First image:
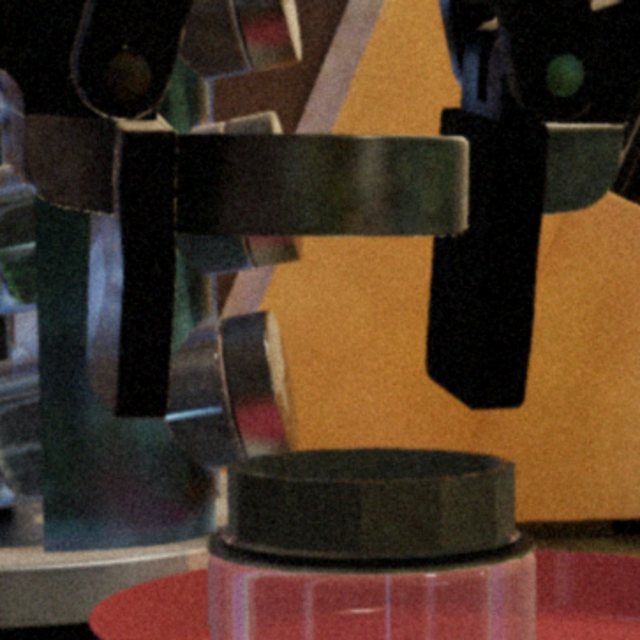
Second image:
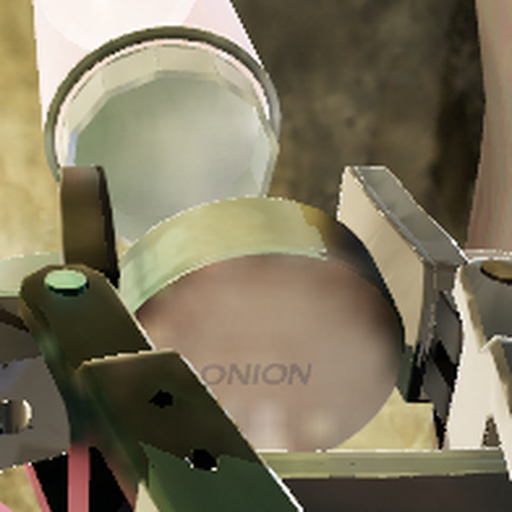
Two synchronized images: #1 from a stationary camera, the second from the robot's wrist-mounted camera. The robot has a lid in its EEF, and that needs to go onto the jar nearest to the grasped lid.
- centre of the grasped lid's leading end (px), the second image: (238, 314)
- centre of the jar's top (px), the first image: (369, 463)
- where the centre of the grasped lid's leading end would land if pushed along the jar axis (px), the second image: (203, 203)

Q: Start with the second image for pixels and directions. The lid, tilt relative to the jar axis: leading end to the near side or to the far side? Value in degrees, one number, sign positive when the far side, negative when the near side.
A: 1
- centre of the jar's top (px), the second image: (171, 165)
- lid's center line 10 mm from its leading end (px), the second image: (251, 359)

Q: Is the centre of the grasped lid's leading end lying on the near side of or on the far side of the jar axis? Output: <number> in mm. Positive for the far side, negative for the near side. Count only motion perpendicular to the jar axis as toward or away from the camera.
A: 9.8

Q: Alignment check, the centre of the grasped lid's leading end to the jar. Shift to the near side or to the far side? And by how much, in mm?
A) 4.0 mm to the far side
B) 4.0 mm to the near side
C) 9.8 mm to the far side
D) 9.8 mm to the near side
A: D
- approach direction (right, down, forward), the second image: [-0.07, -0.52, 0.85]
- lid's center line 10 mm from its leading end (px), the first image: (303, 157)
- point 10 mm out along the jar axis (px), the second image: (180, 197)
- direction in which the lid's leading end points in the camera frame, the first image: [0.00, 0.99, 0.10]
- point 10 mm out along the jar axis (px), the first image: (368, 387)

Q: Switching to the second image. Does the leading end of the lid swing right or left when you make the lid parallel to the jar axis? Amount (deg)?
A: left, 1 deg

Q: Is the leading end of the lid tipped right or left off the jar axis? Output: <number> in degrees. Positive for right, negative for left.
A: 1
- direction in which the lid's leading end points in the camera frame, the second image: [-0.05, -0.51, 0.86]
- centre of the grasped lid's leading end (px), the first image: (302, 233)

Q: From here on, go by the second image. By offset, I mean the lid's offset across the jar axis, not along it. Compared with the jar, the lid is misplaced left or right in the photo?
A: Right

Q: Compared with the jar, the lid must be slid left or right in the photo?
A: Left
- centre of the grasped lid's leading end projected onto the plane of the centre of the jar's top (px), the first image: (306, 458)

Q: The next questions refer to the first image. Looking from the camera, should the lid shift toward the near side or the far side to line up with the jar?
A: Near side

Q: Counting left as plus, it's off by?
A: 8.4 mm
